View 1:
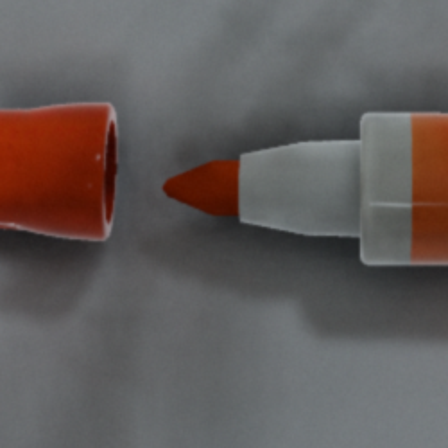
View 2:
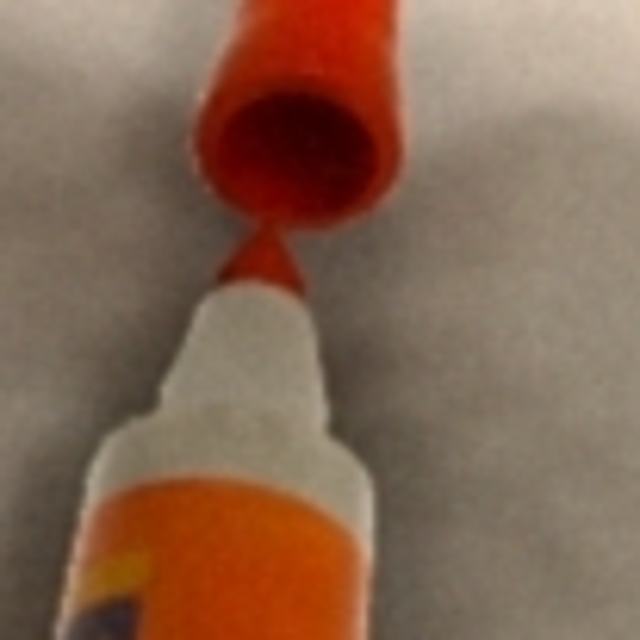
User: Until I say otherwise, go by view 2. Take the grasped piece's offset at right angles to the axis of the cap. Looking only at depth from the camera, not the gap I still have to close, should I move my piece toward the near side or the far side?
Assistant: Toward the near side.

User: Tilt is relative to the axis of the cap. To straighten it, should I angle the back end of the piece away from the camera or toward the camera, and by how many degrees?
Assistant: Away from the camera, 2 degrees

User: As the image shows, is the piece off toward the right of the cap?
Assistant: No
